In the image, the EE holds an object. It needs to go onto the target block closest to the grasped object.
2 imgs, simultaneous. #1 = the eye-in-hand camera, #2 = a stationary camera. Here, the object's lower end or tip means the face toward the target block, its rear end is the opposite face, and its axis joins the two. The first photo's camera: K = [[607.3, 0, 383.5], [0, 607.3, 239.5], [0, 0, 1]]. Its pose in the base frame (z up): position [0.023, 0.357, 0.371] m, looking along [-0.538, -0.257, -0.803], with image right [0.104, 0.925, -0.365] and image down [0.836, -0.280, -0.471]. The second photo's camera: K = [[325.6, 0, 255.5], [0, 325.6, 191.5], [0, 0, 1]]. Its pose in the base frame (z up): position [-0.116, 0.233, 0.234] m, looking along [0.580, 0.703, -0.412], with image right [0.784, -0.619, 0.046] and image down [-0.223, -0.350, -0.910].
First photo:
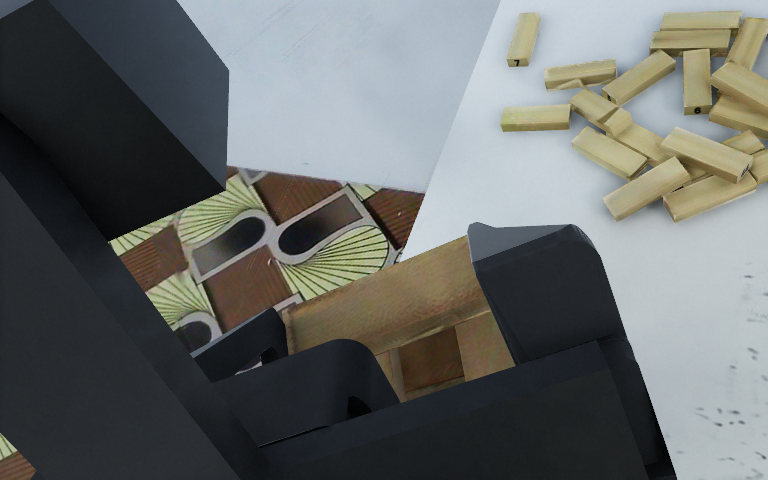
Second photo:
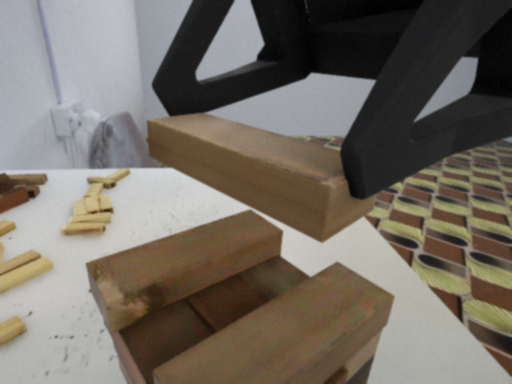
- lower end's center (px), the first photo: (396, 315)
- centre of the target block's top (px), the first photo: (432, 354)
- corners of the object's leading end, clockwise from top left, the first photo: (299, 323), (483, 248), (506, 306), (308, 382)
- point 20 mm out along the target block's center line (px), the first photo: (416, 337)
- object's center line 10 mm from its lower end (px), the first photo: (384, 303)
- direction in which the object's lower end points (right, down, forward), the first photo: [0.37, 0.47, 0.80]
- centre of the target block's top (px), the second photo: (237, 308)
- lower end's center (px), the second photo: (244, 179)
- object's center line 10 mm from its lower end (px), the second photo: (245, 146)
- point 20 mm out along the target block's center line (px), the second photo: (238, 259)
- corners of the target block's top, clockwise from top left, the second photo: (187, 299), (239, 274), (289, 316), (234, 353)
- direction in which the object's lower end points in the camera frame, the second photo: [-0.05, 0.91, 0.41]
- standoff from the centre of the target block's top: 46.2 mm
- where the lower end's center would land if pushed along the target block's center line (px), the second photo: (240, 302)
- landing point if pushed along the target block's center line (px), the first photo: (437, 359)
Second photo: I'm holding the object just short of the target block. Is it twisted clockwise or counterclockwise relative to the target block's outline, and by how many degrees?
Counterclockwise, 5 degrees.
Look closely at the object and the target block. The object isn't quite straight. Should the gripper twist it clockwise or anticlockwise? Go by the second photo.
clockwise
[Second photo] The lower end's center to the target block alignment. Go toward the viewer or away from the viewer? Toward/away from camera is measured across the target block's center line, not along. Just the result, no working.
toward
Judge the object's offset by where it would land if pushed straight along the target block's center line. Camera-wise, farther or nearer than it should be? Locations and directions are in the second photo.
Farther
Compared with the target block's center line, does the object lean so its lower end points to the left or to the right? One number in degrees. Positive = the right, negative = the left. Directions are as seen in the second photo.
0
